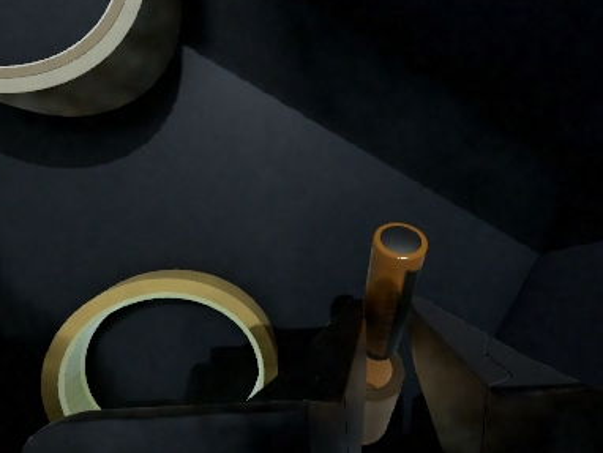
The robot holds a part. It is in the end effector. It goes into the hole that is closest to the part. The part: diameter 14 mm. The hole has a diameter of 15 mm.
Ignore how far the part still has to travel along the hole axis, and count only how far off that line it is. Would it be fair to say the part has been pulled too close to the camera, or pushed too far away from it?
pushed
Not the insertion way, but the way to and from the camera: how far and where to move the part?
1.8 mm closer to the camera
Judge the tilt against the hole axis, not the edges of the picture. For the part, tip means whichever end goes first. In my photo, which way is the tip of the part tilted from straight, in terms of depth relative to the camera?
Toward the camera
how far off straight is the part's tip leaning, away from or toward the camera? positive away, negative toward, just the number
-2.3°
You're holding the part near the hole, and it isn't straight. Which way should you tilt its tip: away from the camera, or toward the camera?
away
